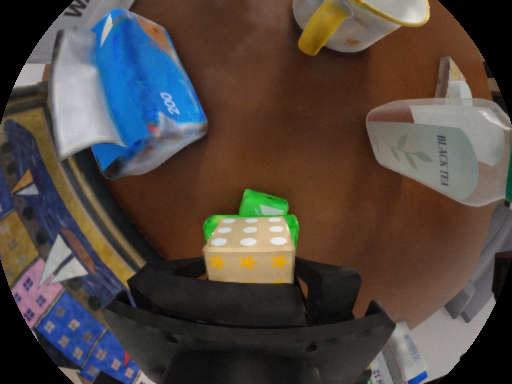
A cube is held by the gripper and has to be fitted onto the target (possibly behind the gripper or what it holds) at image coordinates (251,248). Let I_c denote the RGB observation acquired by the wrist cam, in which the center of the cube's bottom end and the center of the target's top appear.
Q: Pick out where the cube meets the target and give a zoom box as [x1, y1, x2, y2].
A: [150, 150, 340, 340]
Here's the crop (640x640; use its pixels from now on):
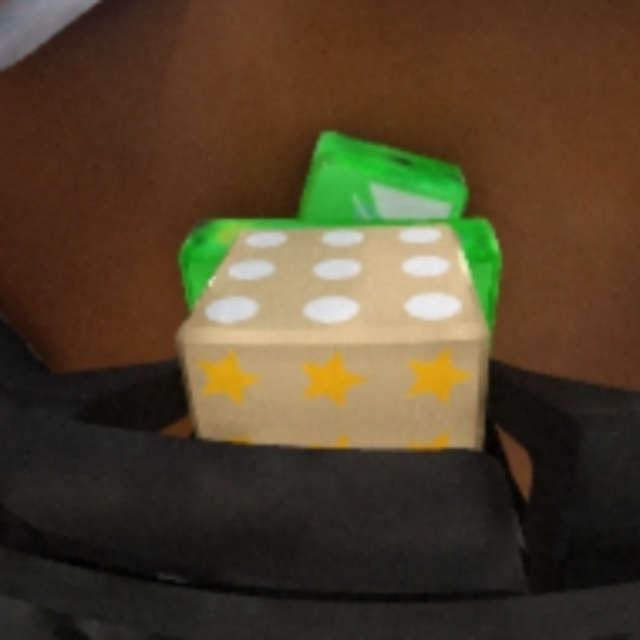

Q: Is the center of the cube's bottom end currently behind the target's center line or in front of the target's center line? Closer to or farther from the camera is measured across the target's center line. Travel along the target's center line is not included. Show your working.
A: Leading end at (350, 321), target at (340, 332)
Gap along the axis ≈ 5.3 mm
Pushed straight on, it lands at (350, 309)
Its miss has a component of 23.8 px toward the viewer
Scale that way ≈ 2.94 px/mm
Offset = 23.8 / 2.94 = 8.1 mm
=> In front

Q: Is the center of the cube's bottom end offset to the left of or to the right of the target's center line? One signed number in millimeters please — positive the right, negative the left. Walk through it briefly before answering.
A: Leading end at (350, 321), target at (340, 332)
Gap along the axis ≈ 5.3 mm
Pushed straight on, it lands at (350, 309)
Its miss has a component of 8.8 px to the right
Scale that way ≈ 3.73 px/mm
Offset = 8.8 / 3.73 = 2.4 mm
=> 2.4

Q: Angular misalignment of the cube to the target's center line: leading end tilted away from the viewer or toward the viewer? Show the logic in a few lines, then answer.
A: If it were straight, the cube would be seen about 37° from end-on
It's seen about 29° from end-on
Its back end leans 37 - 29 = 8° toward the viewer, so its leading end points away from the viewer
=> Away

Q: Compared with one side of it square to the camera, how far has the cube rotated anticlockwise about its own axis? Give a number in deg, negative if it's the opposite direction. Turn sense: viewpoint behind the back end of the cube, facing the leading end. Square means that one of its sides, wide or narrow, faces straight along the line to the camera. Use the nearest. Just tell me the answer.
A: 8

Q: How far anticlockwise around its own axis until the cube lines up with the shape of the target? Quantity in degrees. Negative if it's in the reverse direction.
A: -2
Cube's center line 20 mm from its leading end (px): (346, 362)
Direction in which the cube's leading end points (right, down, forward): [0.04, -0.20, 0.98]
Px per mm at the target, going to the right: 3.7
